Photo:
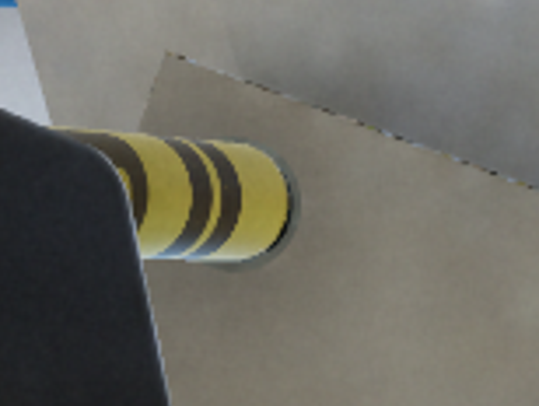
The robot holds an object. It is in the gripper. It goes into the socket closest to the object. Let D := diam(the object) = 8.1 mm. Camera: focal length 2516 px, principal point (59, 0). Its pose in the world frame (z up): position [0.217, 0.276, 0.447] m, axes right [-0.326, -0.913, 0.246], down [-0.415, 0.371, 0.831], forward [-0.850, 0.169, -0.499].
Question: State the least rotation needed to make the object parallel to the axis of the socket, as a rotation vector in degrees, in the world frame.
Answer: [7, -8, -18]

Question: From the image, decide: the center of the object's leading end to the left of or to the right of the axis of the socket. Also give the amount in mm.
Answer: Right, 3.8 mm

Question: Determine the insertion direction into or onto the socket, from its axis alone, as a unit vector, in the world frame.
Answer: [-0.93, 0.00, -0.36]

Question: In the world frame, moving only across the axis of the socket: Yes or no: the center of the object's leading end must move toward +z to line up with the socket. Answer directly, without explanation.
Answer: No

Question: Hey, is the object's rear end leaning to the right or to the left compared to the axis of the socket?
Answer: Left

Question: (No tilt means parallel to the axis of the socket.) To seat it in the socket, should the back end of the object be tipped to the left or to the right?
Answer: right
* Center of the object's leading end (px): (240, 201)
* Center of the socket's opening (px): (234, 204)
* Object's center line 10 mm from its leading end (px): (167, 197)
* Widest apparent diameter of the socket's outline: 118 px
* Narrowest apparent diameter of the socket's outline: 115 px
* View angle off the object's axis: 29 degrees
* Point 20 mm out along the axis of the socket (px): (192, 202)
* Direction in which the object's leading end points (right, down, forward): [0.55, 0.09, 0.83]
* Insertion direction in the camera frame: [0.21, 0.09, 0.97]

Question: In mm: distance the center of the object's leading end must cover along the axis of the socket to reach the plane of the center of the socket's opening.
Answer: Unclear when looking along the axis: about 12 to 33 mm. A look from the side would settle it.
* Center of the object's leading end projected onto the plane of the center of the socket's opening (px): (281, 204)
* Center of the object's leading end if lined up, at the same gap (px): (187, 201)
